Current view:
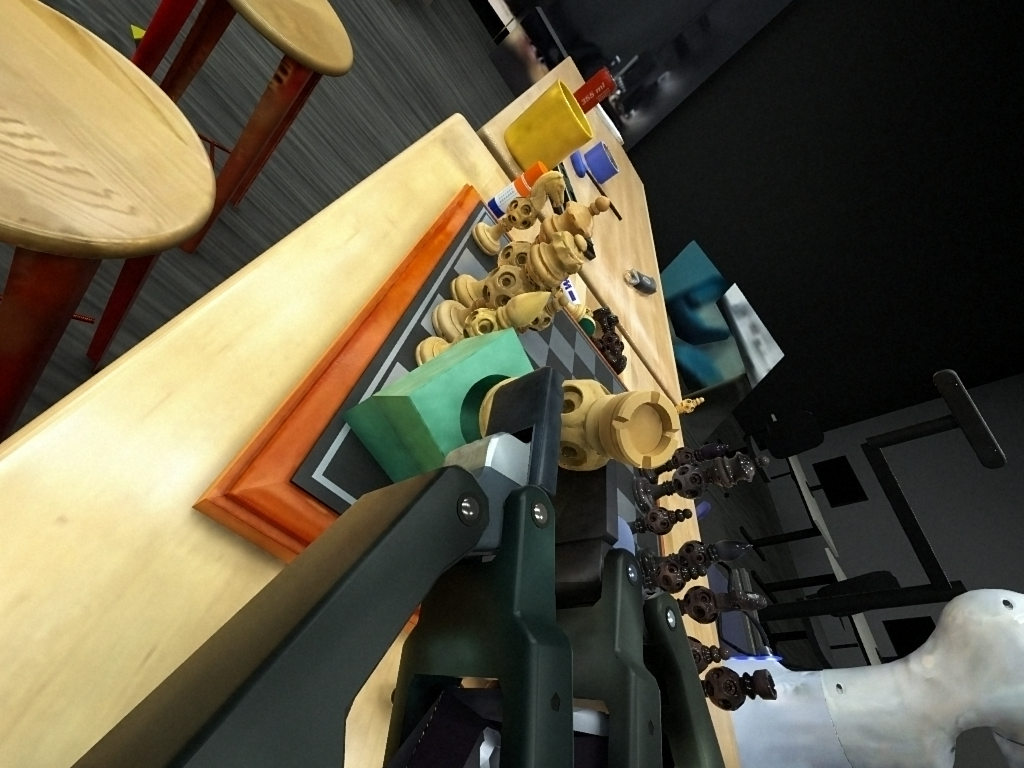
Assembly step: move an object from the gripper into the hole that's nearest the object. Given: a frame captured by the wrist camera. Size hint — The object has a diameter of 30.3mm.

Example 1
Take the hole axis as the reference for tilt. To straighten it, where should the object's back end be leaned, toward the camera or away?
It should be leaned away from the camera.
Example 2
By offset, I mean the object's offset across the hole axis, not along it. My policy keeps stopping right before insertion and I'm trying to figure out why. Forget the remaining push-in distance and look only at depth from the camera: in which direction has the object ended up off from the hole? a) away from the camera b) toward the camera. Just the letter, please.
b
